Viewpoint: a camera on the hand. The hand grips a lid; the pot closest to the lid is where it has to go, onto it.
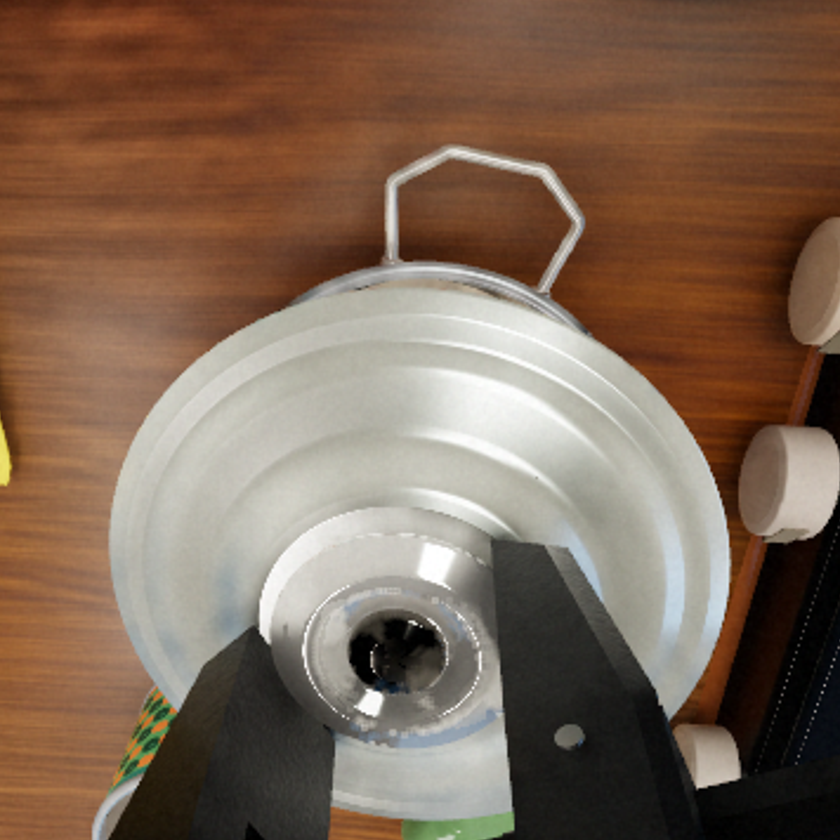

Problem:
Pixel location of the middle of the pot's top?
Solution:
(415, 488)

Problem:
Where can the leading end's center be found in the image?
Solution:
(405, 593)

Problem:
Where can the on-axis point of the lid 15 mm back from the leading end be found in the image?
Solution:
(397, 651)

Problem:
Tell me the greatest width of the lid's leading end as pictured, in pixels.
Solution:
614 px

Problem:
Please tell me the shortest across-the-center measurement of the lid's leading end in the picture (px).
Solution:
524 px

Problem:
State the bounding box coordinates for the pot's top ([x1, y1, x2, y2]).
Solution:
[201, 261, 638, 663]

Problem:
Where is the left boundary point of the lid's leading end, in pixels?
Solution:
(117, 581)

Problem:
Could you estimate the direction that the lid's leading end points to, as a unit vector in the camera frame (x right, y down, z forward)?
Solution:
[0.14, -0.50, 0.85]

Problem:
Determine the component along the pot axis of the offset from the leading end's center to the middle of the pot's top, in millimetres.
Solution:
68.6 mm

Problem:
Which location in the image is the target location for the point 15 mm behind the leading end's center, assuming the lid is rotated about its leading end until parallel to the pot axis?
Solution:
(404, 652)

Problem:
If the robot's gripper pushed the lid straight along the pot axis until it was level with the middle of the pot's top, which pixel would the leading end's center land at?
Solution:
(407, 427)

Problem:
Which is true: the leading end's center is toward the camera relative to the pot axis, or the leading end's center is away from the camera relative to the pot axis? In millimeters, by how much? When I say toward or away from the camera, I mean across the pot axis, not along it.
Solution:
toward, 14.8 mm

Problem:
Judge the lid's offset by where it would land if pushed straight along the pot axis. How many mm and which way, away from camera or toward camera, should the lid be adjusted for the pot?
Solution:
14.8 mm away from the camera.

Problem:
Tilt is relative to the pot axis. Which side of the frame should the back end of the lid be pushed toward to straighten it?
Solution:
Right

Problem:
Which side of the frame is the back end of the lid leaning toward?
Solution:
Left
